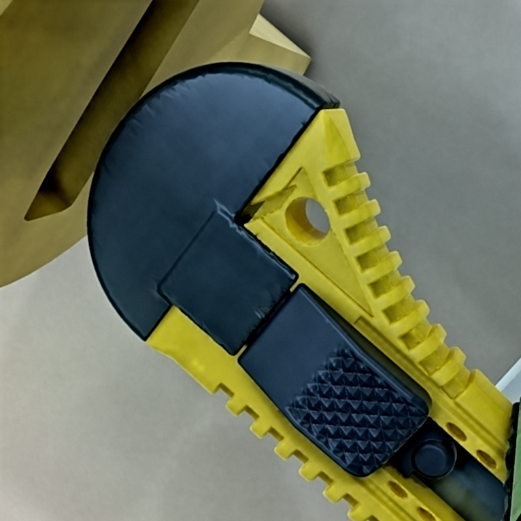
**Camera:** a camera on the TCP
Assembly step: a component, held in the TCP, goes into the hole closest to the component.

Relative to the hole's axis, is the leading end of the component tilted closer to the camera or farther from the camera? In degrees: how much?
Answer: Farther, 1°

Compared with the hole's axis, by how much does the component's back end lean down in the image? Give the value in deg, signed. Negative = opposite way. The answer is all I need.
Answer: +1

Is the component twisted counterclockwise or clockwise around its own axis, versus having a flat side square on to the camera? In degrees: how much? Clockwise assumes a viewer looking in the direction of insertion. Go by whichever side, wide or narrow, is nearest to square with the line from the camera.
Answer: Counterclockwise, 20°

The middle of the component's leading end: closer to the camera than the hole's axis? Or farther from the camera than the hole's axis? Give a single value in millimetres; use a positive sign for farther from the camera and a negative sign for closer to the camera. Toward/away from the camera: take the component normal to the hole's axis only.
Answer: -8.8

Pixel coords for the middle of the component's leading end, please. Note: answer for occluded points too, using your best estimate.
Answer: (127, 128)

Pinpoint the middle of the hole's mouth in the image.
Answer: (117, 97)

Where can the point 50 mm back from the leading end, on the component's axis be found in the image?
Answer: (423, 389)

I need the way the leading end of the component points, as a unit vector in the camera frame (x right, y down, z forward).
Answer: [-0.75, -0.66, 0.00]

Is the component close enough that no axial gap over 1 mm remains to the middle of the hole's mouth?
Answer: No

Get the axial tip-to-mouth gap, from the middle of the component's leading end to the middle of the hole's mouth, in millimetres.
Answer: 6.7 mm

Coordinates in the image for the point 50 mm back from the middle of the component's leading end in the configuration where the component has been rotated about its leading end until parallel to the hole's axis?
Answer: (428, 381)
